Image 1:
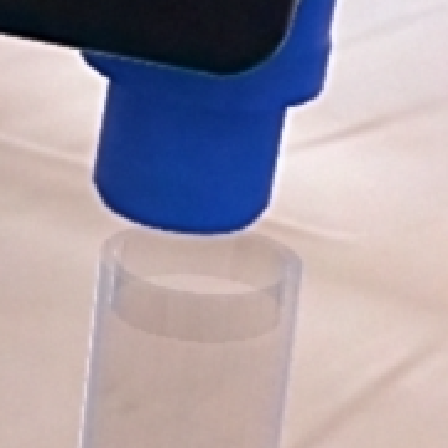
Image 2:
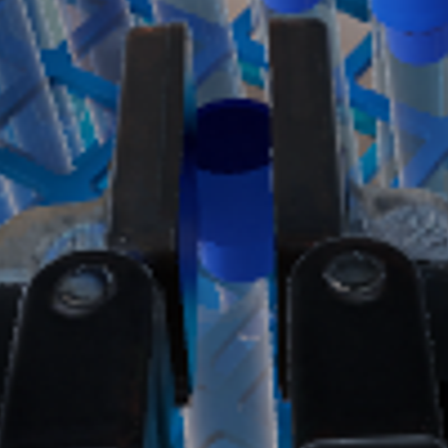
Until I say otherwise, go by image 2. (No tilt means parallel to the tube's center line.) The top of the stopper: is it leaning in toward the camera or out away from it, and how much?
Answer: Out away from the camera, 4 degrees
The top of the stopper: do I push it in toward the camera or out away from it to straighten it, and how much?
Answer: In toward the camera, 4 degrees
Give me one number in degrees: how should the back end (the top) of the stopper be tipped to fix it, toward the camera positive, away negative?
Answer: +4°
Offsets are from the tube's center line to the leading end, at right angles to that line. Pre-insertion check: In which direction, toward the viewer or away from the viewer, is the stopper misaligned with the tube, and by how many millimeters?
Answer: Toward the viewer, 1.7 mm
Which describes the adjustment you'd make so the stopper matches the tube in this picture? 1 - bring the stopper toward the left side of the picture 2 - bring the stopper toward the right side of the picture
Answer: 1
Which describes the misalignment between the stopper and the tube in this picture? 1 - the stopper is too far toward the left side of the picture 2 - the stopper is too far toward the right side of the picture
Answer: 2
